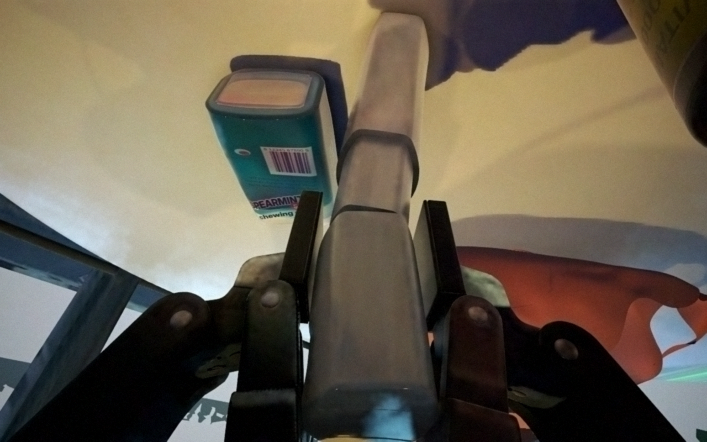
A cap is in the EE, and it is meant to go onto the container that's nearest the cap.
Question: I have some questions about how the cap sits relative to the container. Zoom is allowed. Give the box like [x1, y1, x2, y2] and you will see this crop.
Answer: [240, 92, 590, 442]
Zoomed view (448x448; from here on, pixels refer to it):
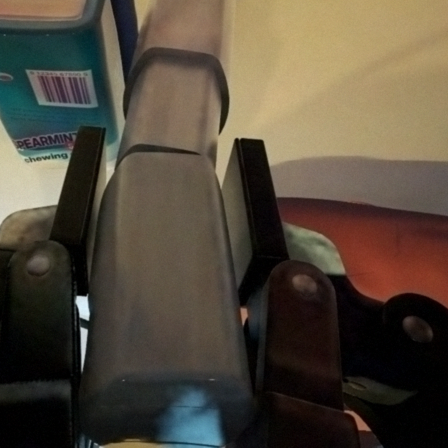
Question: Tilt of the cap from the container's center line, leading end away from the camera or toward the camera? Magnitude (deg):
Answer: 13° away
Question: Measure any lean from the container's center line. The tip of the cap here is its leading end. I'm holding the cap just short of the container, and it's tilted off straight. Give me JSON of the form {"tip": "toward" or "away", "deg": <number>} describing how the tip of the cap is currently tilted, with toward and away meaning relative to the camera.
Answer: {"tip": "away", "deg": 13}
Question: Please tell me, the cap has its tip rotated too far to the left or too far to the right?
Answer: Too far to the left.
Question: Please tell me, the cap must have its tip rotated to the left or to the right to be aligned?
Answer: To the right.
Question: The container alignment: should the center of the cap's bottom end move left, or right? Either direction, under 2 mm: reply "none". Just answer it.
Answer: none
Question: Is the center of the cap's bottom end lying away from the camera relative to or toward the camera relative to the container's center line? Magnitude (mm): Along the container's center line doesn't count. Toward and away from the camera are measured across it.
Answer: 1.9 mm away
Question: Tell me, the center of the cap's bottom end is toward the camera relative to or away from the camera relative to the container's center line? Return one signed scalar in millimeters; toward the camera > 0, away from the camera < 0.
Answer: -1.9
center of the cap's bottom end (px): (159, 221)
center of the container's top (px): (161, 194)
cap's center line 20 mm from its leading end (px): (161, 298)
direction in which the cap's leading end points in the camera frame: [0.01, -0.70, 0.71]
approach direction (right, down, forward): [0.16, -0.83, 0.53]
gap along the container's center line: 6.3 mm
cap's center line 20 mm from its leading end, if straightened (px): (146, 305)
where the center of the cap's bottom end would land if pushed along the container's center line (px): (163, 198)
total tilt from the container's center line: 16°
